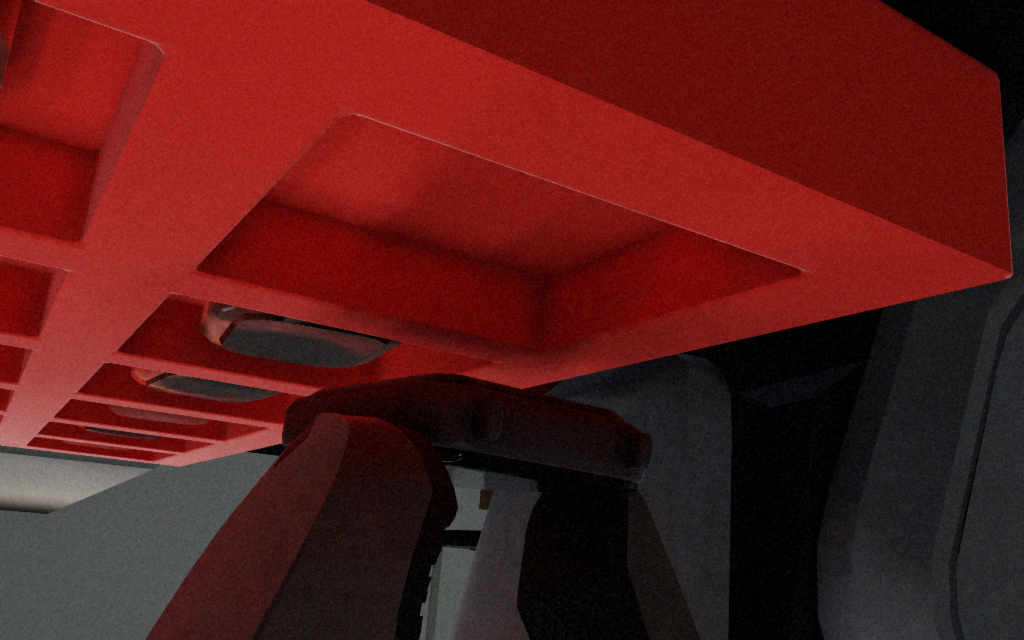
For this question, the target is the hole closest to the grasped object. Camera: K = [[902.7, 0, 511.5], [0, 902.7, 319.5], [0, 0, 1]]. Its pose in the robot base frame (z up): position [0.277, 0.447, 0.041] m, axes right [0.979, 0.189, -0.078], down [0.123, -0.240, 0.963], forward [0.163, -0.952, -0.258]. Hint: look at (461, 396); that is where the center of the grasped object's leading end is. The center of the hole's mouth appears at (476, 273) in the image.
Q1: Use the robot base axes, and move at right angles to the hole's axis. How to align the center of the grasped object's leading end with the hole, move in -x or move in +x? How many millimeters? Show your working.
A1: Move right ≈ 0.4 mm, along [0.99, 0.12, 0.00]
Move away from the camera ≈ -22.0 mm, along [0.12, -0.99, 0.00]
x: 0.4 × 0.99 + -22.0 × 0.12 = -2.2 mm
Answer: -x, 2.2 mm
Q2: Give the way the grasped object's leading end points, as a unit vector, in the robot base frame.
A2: [0.04, 0.03, -1.00]
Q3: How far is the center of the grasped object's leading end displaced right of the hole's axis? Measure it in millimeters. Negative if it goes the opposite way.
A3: -0.4
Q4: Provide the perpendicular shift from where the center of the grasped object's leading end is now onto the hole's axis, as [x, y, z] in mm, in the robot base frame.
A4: [-2.3, 21.8, 0.0]
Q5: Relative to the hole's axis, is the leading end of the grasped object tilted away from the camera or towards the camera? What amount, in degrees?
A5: towards, 2°
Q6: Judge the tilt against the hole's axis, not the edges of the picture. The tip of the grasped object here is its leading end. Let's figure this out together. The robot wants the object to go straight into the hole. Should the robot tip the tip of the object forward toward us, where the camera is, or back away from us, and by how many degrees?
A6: Back away from us, 2 degrees.
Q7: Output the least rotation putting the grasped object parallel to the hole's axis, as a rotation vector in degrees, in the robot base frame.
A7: [-2, 2, 0]
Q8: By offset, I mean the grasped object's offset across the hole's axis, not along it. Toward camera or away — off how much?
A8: 22.0 mm away from the camera.
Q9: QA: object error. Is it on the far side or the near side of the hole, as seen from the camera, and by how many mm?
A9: Far side, 22.0 mm
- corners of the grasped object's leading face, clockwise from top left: (303, 384), (443, 361), (641, 409), (473, 419)
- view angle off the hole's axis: 72°
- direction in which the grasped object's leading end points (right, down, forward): [0.12, -0.97, 0.23]
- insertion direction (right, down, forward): [0.08, -0.96, 0.26]
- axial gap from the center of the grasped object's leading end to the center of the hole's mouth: 10.2 mm
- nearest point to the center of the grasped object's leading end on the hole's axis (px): (468, 362)
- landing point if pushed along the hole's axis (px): (468, 322)
